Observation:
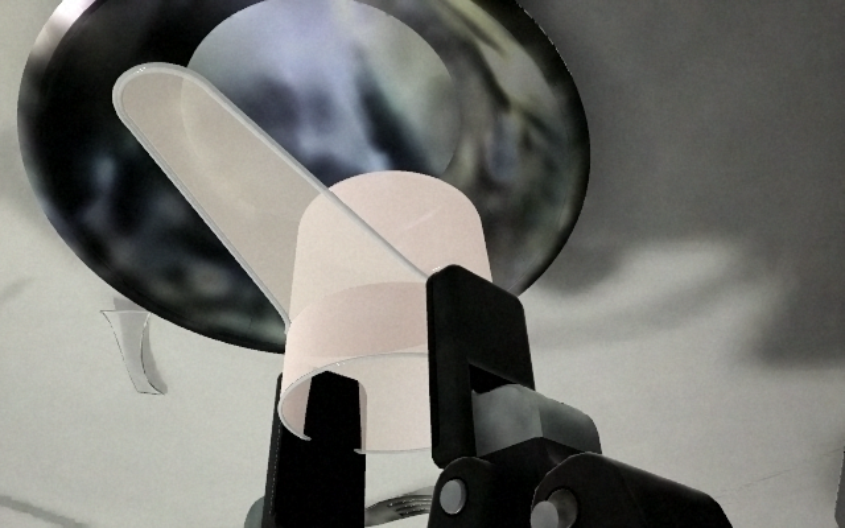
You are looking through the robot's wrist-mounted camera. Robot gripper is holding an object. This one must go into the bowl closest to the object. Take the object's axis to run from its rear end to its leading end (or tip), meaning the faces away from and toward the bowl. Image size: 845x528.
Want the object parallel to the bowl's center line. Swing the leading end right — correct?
yes
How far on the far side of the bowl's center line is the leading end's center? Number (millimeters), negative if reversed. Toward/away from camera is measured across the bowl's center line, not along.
3.7
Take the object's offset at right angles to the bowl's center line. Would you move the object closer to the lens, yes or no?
Yes
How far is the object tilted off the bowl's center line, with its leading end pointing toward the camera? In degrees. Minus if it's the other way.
7
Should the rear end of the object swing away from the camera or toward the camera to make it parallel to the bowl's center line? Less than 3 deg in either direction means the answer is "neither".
toward
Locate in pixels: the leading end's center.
(390, 227)
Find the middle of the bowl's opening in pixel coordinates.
(316, 200)
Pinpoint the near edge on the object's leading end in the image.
(397, 166)
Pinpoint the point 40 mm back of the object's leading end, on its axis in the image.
(396, 376)
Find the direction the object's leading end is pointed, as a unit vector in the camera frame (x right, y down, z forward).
[-0.06, -0.81, 0.58]
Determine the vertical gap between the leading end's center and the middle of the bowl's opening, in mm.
4.5 mm
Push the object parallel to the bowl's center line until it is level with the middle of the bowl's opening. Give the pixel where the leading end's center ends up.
(390, 215)
